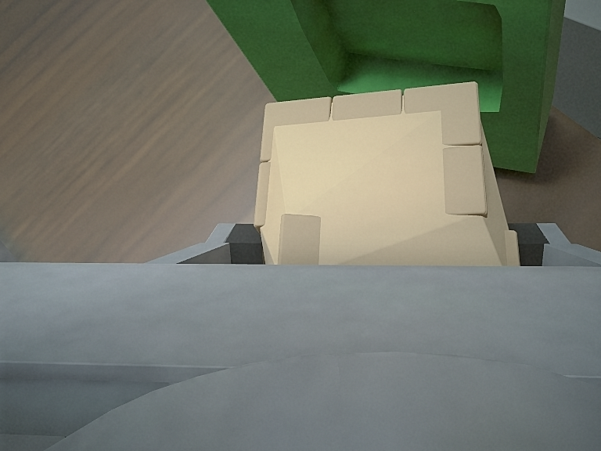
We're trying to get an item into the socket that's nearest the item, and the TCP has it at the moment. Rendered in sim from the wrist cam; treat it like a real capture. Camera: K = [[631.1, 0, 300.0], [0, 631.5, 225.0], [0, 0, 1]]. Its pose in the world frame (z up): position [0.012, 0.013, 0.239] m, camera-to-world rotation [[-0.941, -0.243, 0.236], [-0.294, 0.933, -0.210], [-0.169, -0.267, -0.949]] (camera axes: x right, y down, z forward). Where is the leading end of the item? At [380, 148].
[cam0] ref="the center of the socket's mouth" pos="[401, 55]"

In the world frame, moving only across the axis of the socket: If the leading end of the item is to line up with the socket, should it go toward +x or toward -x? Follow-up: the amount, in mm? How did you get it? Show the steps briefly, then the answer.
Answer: Move to the right ≈ -2.0 mm, along [-0.99, 0.00, -0.16]
Move away from the viewer ≈ -1.4 mm, along [0.16, 0.00, -0.99]
x: -2.0 × -0.99 + -1.4 × 0.16 = 1.8 mm
Answer: 1.8 mm +x
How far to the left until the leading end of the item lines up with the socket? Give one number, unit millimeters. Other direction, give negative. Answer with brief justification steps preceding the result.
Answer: Leading end at [380, 148], socket at [401, 55]
Gap along the axis ≈ 29.5 mm
Pushed straight in, it lands at [406, 59]
Its miss has a component of 6.6 px to the right
Scale that way ≈ 3.32 px/mm
Offset = 6.6 / 3.32 = 2.0 mm
Answer: 2.0
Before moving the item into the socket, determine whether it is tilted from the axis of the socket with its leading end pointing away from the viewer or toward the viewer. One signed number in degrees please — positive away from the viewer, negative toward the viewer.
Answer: 12
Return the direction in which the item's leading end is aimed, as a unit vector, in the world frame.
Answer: [0.27, -0.95, -0.17]
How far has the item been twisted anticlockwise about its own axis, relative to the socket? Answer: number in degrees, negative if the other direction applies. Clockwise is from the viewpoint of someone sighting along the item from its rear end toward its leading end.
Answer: -2
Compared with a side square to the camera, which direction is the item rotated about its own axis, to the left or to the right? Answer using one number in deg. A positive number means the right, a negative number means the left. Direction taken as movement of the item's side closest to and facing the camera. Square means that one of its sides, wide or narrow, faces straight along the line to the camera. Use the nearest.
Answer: -8
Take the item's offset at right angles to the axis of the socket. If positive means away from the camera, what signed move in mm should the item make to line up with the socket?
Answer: -1.4 mm
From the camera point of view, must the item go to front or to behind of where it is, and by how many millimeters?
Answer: To front, 1.4 mm
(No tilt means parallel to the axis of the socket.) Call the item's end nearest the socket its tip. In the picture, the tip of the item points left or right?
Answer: left
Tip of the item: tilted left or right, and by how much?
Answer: Left by 14°
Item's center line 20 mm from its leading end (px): [380, 209]
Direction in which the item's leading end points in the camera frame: [0.06, -0.91, 0.42]
